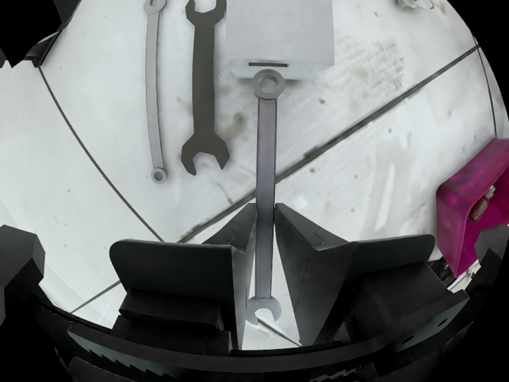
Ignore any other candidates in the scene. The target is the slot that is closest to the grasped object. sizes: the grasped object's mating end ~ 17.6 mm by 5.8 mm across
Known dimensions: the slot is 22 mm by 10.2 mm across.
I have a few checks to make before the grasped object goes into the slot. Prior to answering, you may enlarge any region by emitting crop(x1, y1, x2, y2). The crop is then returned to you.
crop(170, 30, 340, 200)
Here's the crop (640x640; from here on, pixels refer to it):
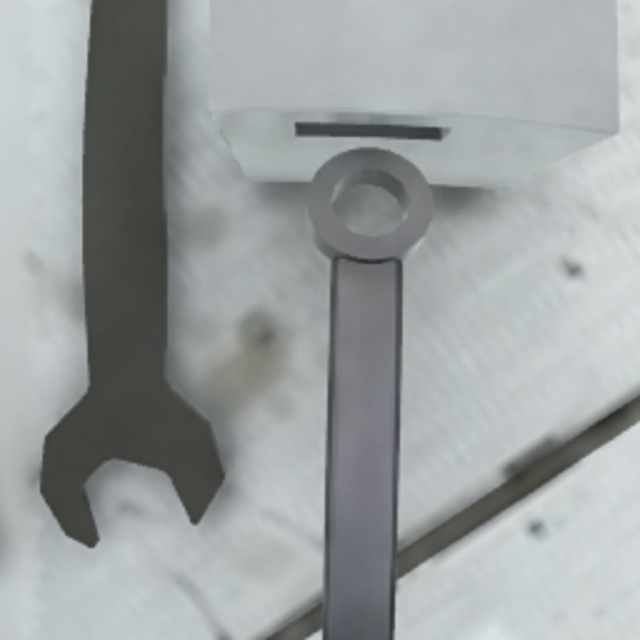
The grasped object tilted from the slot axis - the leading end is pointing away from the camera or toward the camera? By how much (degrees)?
16 degrees away
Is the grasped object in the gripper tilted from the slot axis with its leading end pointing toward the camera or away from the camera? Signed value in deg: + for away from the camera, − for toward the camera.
16
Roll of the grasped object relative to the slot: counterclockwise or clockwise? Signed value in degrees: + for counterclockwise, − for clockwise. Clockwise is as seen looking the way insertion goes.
-1
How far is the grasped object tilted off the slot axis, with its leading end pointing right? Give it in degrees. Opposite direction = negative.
-1
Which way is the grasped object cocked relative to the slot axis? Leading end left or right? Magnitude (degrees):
1 degree left
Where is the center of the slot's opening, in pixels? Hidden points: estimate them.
(371, 131)
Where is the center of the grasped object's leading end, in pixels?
(369, 156)
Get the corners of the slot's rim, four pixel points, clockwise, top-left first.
(295, 122), (453, 128), (441, 141), (295, 136)
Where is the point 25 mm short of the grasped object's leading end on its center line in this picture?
(369, 315)
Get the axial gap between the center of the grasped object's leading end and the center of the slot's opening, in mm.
3.9
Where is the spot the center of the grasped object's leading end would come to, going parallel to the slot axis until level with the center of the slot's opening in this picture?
(369, 130)
